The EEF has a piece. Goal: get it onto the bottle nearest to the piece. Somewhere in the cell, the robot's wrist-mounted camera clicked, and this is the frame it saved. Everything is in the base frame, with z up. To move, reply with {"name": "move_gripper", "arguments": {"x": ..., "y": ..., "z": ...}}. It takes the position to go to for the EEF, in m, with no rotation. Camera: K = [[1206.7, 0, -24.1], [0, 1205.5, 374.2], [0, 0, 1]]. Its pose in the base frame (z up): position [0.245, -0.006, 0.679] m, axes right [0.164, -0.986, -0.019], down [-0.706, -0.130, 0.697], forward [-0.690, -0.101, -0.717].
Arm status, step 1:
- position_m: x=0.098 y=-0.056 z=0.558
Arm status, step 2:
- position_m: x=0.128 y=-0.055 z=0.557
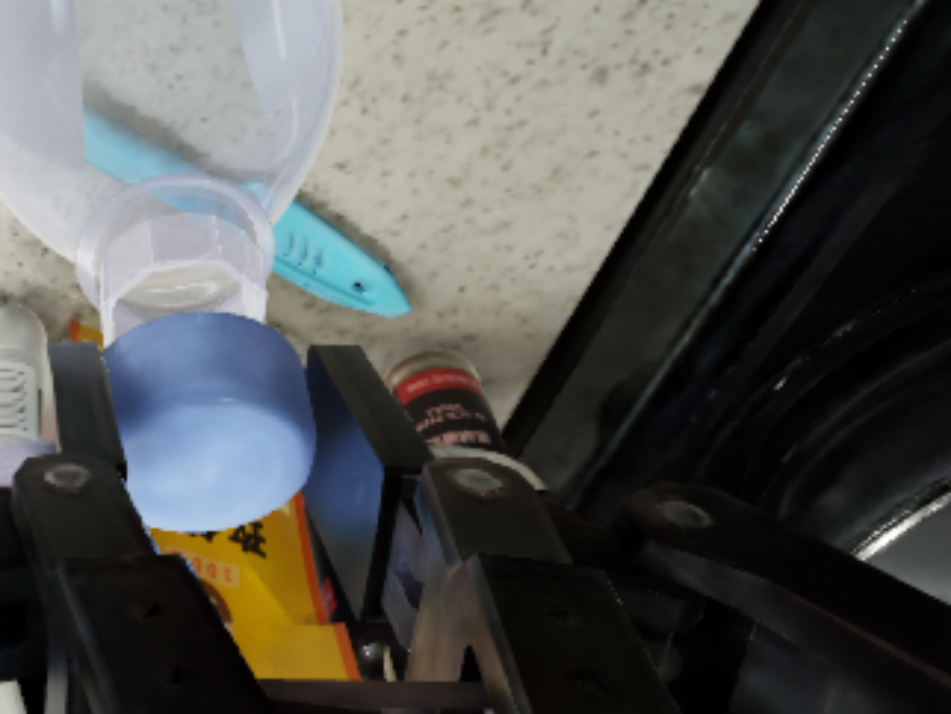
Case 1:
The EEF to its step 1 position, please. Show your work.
Now at x=0.128 y=-0.055 z=0.557
Move by x=-0.030 y=-0.001 z=0.001
x: 0.128 - 0.030 = 0.098
y: -0.055 - 0.001 = -0.056
z: 0.557 + 0.001 = 0.558
Answer: {"name": "move_gripper", "arguments": {"x": 0.098, "y": -0.056, "z": 0.558}}

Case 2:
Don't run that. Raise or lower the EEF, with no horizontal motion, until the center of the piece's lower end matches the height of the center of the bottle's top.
{"name": "move_gripper", "arguments": {"x": 0.128, "y": -0.055, "z": 0.540}}
